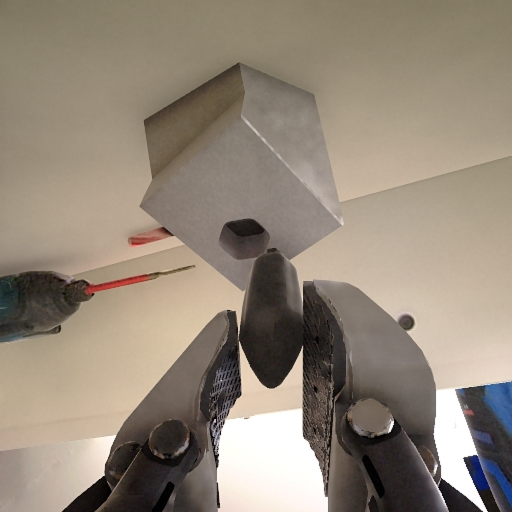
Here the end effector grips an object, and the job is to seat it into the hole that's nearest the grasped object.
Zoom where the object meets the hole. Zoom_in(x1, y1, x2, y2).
zoom_in(150, 180, 390, 420)
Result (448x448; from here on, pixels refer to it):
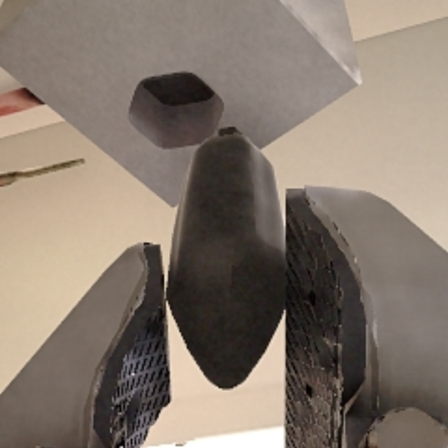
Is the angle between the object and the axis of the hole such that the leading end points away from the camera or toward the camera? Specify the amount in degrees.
Away, 1 degree
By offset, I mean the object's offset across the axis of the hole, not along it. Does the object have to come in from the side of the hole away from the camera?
Yes
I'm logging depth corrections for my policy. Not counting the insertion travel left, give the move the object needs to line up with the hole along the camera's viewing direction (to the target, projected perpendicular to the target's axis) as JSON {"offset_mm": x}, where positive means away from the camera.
{"offset_mm": -2.3}
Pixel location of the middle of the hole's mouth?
(175, 111)
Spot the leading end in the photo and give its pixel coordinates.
(229, 137)
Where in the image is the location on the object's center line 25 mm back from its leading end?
(228, 225)
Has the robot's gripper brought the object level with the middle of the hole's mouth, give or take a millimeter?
No
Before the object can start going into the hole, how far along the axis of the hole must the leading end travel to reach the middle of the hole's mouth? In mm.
4.3 mm
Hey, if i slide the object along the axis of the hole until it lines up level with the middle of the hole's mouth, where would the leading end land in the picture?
(229, 124)
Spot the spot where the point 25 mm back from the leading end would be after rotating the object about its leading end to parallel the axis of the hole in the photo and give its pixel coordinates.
(227, 227)
